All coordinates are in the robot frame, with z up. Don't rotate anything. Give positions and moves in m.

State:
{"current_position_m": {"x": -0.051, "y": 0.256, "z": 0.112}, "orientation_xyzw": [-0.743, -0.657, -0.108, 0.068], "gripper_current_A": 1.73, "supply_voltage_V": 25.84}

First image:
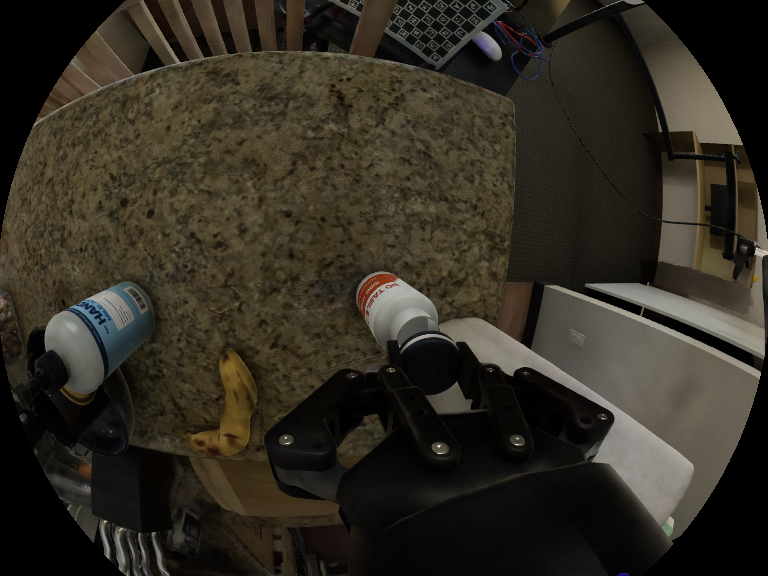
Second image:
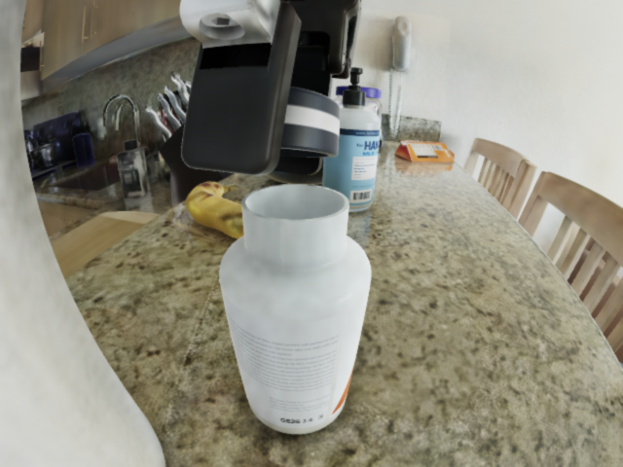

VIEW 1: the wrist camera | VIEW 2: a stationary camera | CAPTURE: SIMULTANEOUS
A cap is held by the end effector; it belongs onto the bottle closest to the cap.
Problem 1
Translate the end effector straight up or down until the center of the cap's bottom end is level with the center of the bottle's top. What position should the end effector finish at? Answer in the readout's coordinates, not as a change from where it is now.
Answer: {"x": -0.051, "y": 0.256, "z": 0.098}
